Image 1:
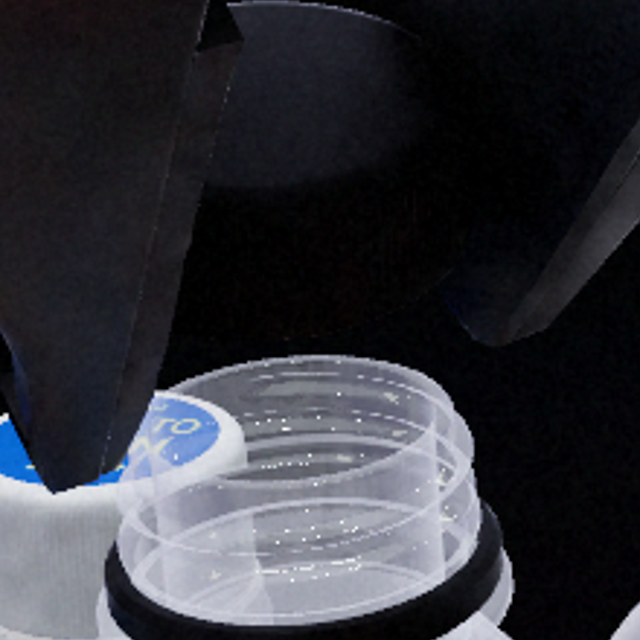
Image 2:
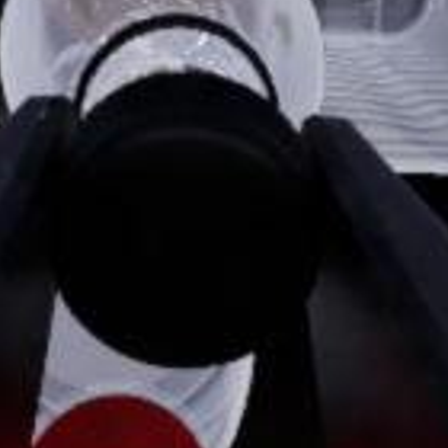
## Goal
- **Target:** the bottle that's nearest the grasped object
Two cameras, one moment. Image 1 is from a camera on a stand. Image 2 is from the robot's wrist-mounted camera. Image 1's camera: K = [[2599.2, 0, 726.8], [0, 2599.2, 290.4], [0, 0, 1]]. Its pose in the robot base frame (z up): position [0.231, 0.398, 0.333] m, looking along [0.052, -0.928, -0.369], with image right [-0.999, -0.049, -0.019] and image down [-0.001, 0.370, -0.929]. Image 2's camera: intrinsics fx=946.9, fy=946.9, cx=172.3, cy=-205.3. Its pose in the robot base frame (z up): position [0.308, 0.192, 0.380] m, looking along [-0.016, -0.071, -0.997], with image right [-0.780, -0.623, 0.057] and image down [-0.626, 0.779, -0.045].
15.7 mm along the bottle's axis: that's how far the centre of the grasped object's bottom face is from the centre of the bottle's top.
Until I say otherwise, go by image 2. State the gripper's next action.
Swing the grasped object's back end 6° right and 11° towards the camera, pivoting on its leading end. Then push it straight on.
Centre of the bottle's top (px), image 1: (291, 416)
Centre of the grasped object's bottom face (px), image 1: (267, 226)
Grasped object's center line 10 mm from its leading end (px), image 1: (260, 109)
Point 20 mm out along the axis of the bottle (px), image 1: (269, 169)
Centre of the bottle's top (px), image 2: (180, 146)
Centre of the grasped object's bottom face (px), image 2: (185, 189)
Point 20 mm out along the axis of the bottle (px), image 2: (192, 204)
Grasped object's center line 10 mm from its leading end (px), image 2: (184, 243)
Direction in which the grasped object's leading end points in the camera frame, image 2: [0.02, -0.17, 0.99]
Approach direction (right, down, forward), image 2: [-0.06, 0.05, 1.00]
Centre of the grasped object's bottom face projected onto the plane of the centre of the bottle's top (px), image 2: (176, 146)
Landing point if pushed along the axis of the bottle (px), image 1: (285, 418)

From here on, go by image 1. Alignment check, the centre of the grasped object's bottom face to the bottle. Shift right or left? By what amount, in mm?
Right, 0.5 mm

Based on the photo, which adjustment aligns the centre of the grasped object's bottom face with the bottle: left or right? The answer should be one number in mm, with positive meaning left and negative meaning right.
-0.5
